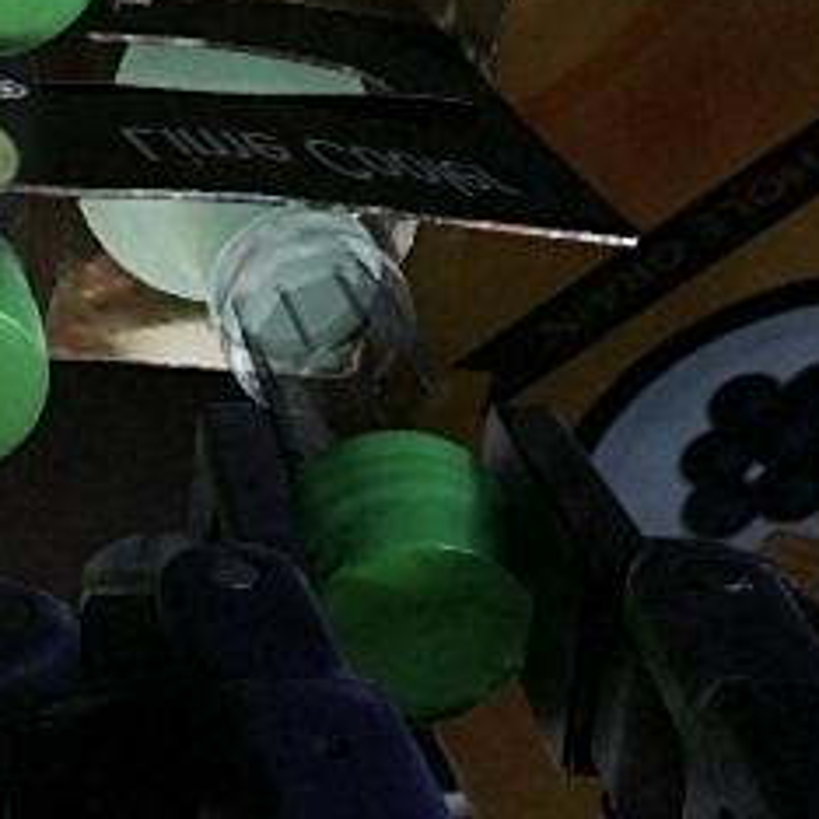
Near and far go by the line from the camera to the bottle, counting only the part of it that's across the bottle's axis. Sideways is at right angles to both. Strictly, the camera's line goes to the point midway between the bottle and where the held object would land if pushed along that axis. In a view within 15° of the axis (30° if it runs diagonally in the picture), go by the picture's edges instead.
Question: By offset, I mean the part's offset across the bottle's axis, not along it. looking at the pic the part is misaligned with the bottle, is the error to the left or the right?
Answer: to the left

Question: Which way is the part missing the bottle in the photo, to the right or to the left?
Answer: It's missing it to the left.

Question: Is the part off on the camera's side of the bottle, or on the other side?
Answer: the camera's side

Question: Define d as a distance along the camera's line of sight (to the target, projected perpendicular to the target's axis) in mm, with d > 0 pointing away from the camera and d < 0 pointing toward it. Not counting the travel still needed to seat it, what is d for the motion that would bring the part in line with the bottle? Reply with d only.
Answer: 8.1

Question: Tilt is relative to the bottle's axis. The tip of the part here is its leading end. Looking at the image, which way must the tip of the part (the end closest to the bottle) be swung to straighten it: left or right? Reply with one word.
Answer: left

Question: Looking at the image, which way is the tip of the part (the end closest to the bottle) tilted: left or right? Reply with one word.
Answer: right
